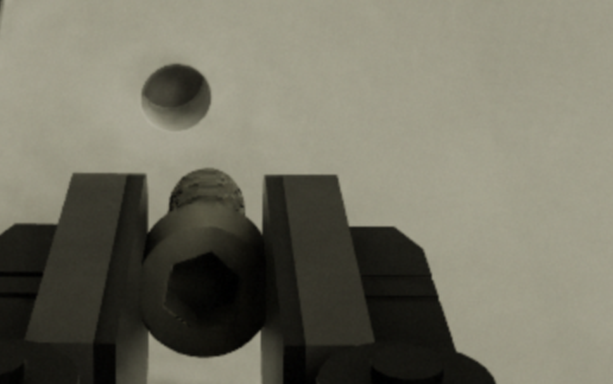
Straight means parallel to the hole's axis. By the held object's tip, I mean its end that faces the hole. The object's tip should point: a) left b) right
a
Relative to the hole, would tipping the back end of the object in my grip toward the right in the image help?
Yes
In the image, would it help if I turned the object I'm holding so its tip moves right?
No
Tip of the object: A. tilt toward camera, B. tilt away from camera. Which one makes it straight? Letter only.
A
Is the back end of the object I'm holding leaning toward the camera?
Yes.
